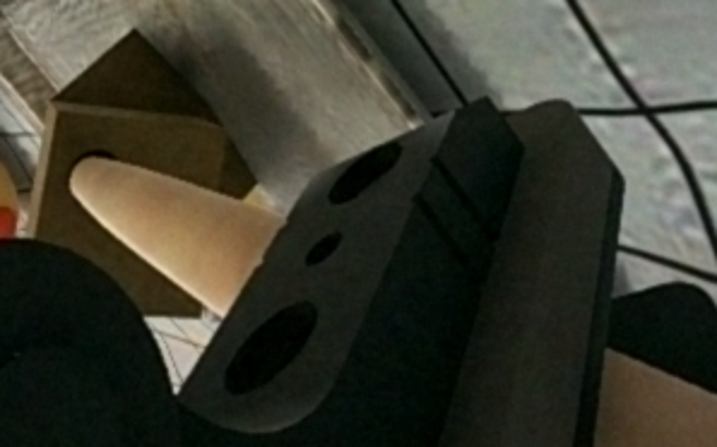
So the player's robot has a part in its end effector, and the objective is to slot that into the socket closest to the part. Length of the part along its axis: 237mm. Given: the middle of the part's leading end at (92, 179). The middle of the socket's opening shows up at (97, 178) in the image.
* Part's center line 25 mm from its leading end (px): (109, 188)
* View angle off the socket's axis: 9.7°

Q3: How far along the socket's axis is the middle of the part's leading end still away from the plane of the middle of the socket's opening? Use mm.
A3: Hard to tell from nearly end-on: probably 0 to 24 mm. A side view would help.
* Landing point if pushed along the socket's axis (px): (91, 178)
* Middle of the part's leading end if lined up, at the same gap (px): (98, 180)

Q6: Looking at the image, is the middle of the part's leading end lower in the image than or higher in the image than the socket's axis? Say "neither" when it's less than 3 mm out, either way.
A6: neither

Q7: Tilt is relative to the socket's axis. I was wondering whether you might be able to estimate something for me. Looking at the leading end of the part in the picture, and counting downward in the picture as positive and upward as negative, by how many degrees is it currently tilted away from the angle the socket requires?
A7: +2.8°

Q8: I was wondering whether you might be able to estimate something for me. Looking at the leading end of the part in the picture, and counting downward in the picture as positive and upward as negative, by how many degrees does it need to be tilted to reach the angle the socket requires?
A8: -2.8°

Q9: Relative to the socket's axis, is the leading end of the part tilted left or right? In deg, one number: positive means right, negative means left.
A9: -3.6

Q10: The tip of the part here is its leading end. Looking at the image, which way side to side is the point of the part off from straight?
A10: Left
